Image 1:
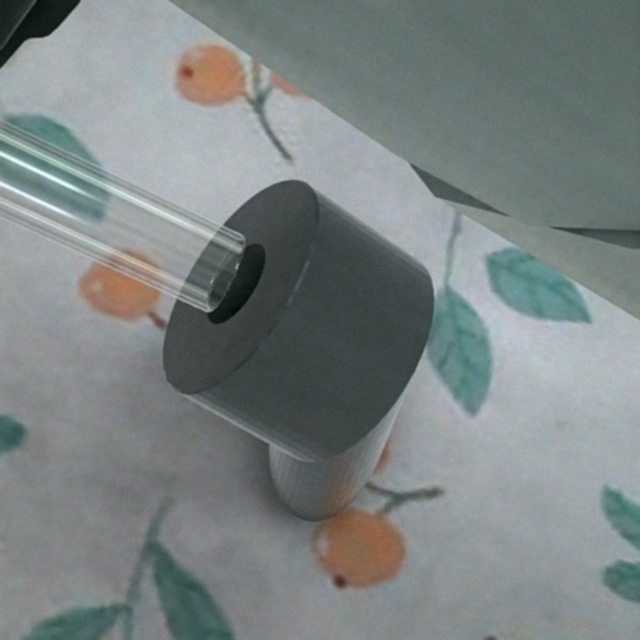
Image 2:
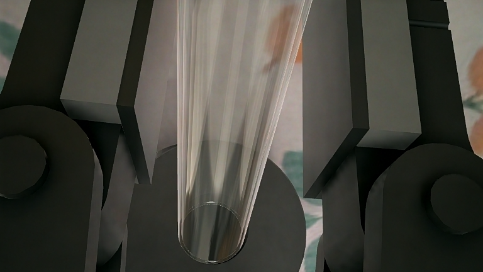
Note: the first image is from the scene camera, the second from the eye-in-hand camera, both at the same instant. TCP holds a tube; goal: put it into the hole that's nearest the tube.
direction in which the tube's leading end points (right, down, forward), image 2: [-0.10, 0.55, 0.83]
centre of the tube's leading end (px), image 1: [225, 274]
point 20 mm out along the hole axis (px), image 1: [167, 241]
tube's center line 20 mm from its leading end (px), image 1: [148, 237]
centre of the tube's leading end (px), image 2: [211, 231]
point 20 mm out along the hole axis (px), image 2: [216, 214]
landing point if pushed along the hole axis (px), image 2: [210, 234]
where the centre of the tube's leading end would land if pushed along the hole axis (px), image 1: [240, 283]
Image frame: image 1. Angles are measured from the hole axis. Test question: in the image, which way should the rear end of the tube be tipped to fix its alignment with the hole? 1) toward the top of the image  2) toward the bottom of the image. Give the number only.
1
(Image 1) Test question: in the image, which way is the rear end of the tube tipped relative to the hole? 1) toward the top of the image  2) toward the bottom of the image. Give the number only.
2
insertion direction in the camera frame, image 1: [0.75, 0.47, 0.47]
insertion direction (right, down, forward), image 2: [-0.09, 0.35, 0.93]
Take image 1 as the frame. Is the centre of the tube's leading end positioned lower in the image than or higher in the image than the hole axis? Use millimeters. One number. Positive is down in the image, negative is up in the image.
-0.6
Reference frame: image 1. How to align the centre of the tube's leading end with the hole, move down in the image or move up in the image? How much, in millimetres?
0.6 mm down
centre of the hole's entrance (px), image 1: [235, 283]
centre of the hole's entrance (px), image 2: [213, 227]
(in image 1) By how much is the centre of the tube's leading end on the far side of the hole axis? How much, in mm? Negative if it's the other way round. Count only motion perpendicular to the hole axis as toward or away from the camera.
-2.0
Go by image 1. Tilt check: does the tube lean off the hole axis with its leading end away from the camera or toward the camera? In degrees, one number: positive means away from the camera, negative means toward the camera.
-11
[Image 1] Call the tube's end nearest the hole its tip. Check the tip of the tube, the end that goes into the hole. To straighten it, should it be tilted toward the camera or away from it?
Away from it
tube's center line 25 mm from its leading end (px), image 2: [216, 193]
